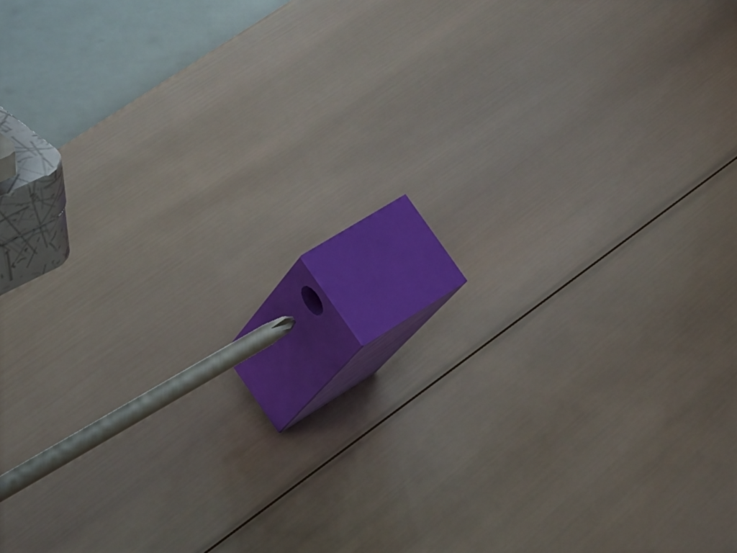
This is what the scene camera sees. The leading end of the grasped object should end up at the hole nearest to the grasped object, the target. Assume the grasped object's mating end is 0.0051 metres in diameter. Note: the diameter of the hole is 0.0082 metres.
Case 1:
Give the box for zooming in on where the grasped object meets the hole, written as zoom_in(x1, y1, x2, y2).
zoom_in(180, 250, 360, 430)
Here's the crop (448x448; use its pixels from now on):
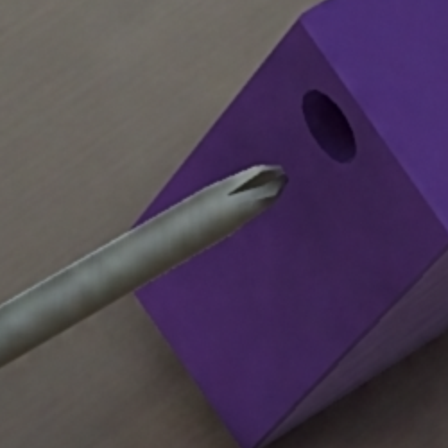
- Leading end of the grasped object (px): (283, 173)
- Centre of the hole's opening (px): (329, 126)
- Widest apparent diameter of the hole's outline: 84 px
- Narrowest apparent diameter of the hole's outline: 38 px
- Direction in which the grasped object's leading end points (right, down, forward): [0.76, -0.44, 0.48]
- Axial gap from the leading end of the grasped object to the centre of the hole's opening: 0.0071 m
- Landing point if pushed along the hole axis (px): (339, 139)
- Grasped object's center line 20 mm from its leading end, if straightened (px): (123, 270)

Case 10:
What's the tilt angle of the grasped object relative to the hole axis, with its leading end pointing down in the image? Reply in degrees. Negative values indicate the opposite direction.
1

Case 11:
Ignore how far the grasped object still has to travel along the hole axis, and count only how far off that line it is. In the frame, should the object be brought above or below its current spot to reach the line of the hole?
Above

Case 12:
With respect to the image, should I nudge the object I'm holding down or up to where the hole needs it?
up
